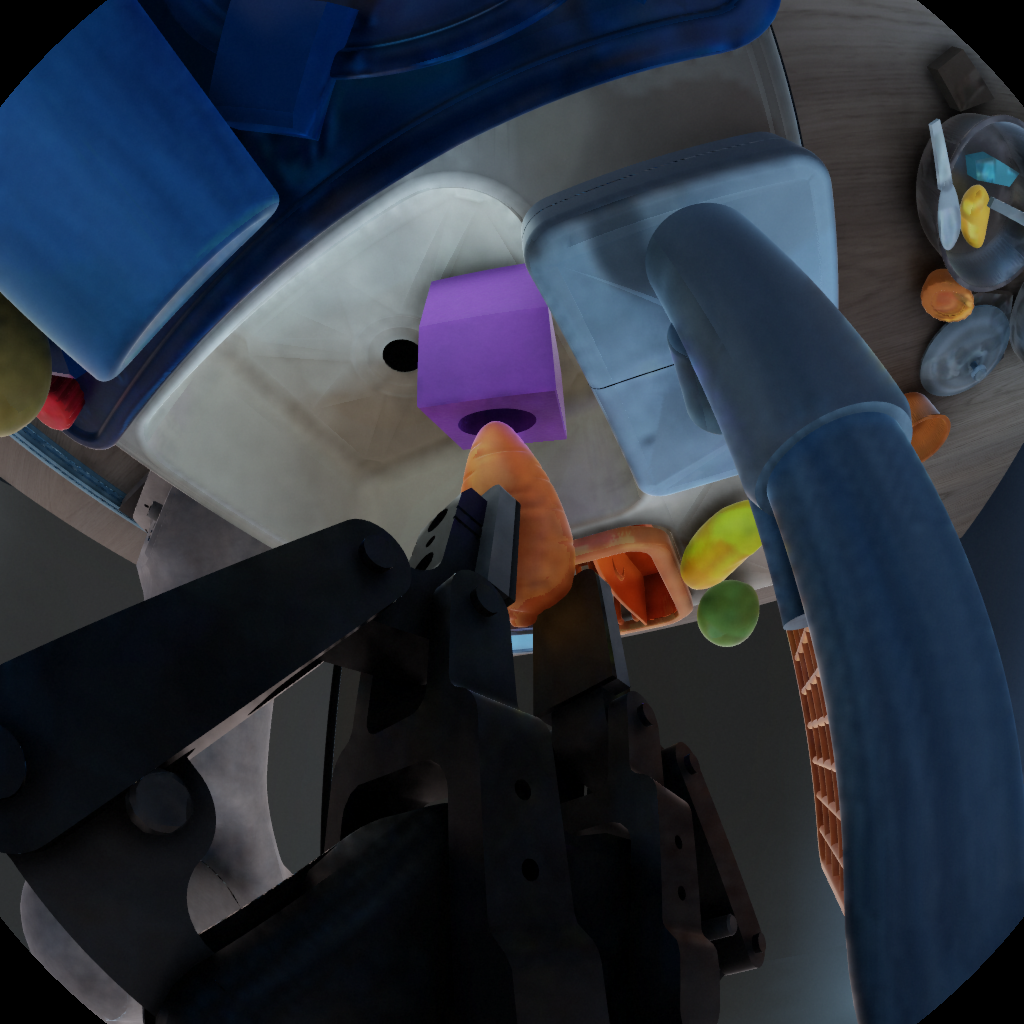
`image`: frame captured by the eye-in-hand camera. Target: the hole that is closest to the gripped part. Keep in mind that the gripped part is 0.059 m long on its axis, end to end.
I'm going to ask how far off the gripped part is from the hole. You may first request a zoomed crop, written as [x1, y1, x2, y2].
[260, 210, 750, 700]
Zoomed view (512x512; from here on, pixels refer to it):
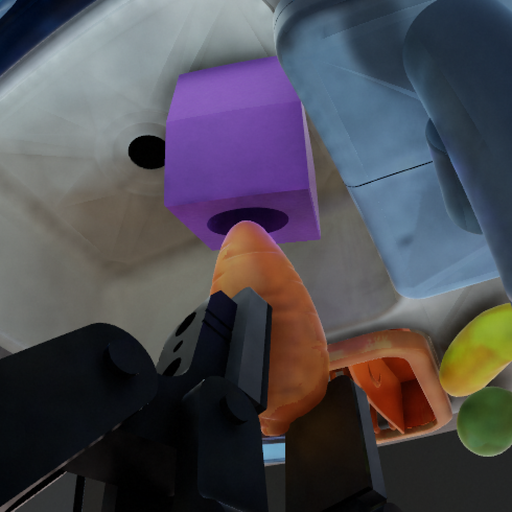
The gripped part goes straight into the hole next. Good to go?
Not yet. Swing the gripped part's back end 6° left and 7° farther from the camera, pivoting on its leading end. Shift the gripped part 0.7 mm right and 17.6 mm farther from the camera. Then push it straight in.
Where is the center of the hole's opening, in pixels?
[248, 223]
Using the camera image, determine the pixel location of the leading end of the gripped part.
[245, 223]
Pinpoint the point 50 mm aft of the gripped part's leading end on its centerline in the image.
[273, 400]
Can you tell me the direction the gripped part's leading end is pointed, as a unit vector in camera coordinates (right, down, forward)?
[-0.15, -0.95, 0.27]
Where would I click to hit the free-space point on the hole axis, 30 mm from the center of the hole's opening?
[252, 314]
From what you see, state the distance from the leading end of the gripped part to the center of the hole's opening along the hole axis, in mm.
6.4 mm
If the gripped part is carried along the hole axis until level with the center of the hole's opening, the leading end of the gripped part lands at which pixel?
[245, 202]
